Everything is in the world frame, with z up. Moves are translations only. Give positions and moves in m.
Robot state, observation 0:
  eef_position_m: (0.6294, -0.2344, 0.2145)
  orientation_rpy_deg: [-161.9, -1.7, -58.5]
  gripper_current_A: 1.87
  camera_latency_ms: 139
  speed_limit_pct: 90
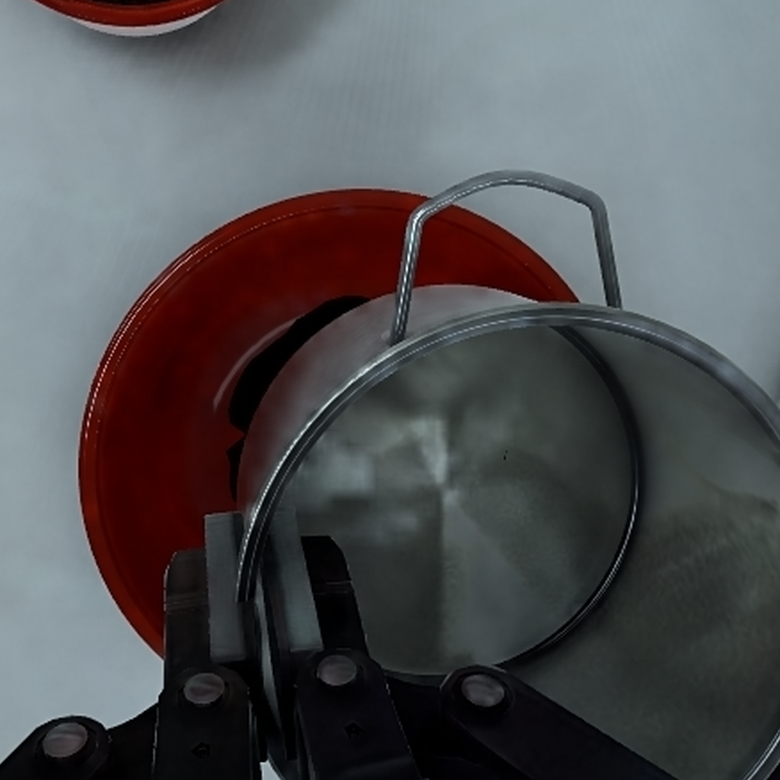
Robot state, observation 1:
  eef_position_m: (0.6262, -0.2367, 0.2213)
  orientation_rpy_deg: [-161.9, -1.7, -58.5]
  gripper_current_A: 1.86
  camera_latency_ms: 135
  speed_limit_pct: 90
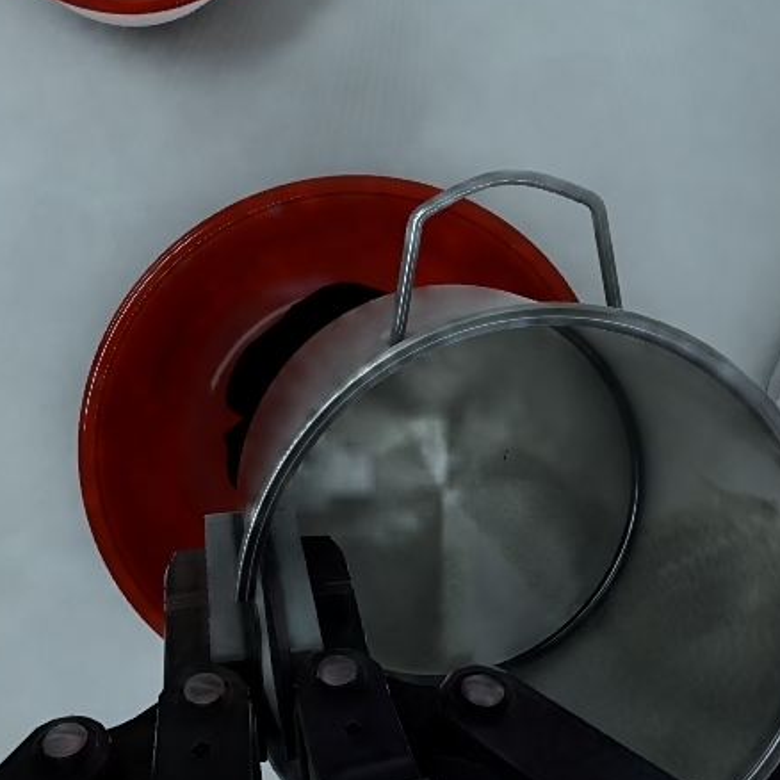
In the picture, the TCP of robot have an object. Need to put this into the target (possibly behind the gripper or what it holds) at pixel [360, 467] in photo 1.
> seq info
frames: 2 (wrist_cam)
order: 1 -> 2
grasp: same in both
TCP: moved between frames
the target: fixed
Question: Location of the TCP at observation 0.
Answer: (0.6294, -0.2344, 0.2145)
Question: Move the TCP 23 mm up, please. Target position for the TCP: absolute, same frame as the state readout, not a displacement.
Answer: (0.6262, -0.2367, 0.2443)
